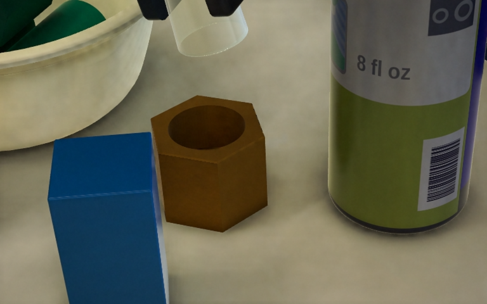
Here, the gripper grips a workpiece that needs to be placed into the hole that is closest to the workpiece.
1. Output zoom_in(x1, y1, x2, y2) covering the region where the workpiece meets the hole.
zoom_in(110, 0, 350, 240)
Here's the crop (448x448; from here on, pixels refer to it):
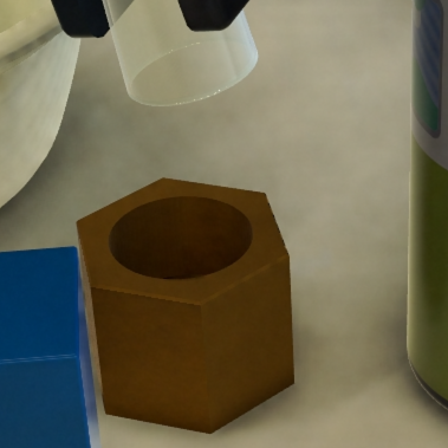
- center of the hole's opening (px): [180, 236]
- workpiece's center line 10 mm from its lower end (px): [177, 22]
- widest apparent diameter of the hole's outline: 145 px
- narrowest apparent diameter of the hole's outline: 82 px
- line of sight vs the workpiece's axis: 65.9 deg
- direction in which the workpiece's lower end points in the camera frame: [0.25, 0.82, 0.51]
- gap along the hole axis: 34.6 mm
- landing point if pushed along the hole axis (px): [203, 230]
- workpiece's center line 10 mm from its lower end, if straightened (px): [188, 23]
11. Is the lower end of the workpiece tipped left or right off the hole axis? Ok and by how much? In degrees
11.7 deg right
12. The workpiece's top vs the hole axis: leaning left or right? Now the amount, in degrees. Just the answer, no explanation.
11.7 deg left
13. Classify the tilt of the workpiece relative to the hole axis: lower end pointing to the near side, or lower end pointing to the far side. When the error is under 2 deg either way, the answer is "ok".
near side
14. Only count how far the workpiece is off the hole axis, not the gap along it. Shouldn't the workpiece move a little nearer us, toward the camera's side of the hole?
Yes
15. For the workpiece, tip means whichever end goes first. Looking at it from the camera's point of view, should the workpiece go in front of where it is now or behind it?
front
